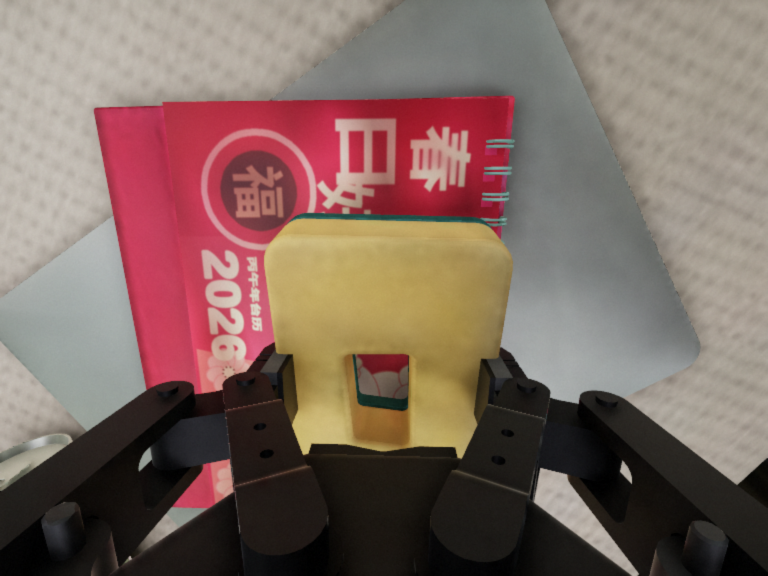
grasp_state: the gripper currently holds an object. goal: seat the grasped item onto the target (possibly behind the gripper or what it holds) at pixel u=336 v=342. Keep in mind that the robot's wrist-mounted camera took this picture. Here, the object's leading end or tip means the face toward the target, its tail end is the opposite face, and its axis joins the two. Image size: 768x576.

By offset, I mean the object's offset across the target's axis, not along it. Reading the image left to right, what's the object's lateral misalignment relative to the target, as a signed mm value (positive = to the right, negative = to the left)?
+22.1 mm
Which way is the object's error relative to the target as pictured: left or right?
Right
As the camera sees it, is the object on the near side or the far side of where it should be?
the near side
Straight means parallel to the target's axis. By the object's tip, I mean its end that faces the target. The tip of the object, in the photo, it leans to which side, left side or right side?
left
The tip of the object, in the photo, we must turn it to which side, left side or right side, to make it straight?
right
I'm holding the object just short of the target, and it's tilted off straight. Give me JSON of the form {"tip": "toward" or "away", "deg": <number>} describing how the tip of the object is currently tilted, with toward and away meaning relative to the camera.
{"tip": "toward", "deg": 7}
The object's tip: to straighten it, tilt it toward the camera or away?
Away, by 7°.
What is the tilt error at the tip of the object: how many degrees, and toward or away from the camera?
7° toward the camera
